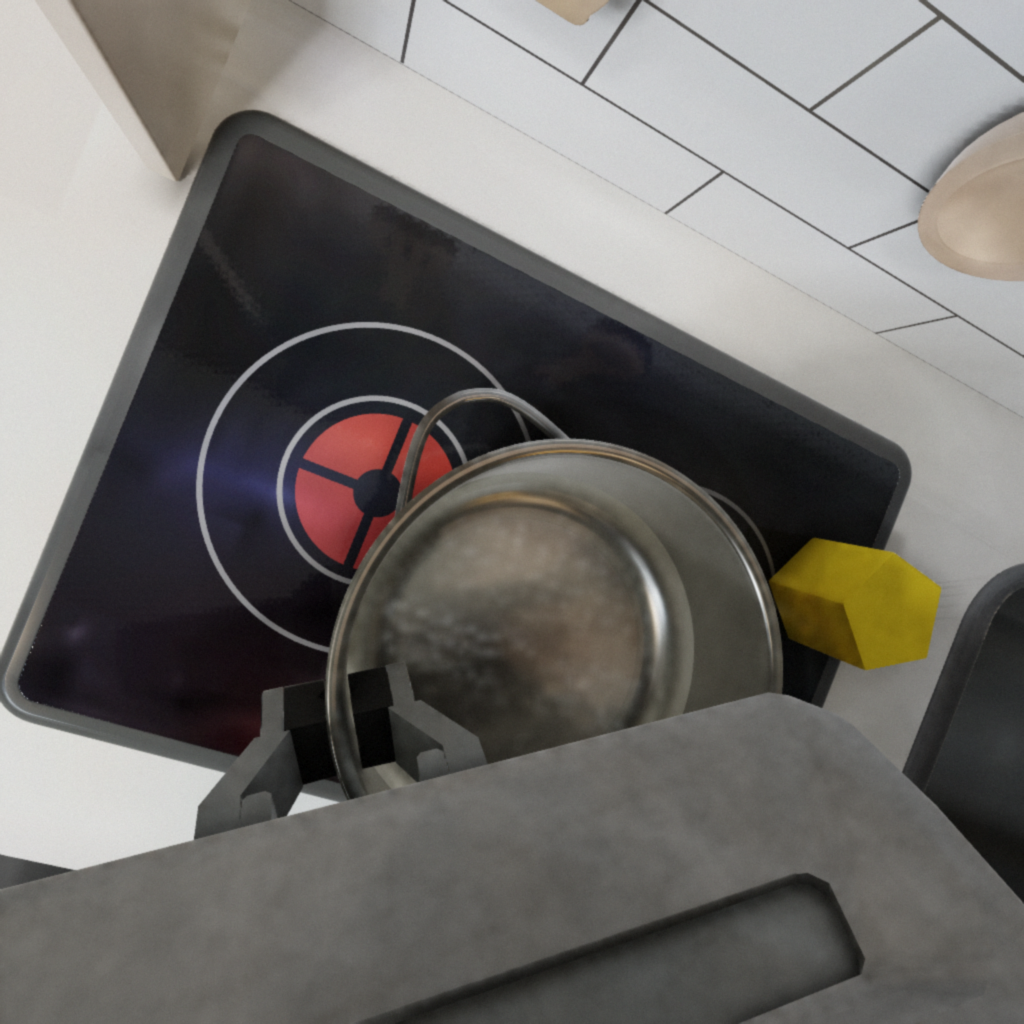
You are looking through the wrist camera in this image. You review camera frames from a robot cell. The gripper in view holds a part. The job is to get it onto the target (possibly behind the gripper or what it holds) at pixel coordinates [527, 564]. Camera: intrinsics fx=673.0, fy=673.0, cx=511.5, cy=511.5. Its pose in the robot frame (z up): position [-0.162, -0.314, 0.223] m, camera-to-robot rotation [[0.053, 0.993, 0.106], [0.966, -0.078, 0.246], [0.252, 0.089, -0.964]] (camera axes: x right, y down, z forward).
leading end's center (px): x=518, y=646
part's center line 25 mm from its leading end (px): x=542, y=659
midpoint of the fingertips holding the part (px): x=339, y=692
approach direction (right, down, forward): [-0.25, -0.09, 0.96]
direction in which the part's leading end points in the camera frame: [-0.26, 0.04, 0.96]
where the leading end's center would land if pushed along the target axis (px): x=509, y=636

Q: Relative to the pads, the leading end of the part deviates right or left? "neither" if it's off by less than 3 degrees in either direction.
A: neither

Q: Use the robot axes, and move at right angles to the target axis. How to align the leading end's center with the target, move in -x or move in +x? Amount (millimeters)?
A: 24.3 mm -x

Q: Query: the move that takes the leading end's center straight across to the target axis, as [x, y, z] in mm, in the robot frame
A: [-24.3, 7.7, 0.0]

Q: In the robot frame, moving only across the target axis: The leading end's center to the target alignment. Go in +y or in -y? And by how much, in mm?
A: 7.7 mm +y

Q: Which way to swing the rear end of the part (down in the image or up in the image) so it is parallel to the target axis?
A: down

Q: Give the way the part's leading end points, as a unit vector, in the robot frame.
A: [0.13, -0.02, -0.99]

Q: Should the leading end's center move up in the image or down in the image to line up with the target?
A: up
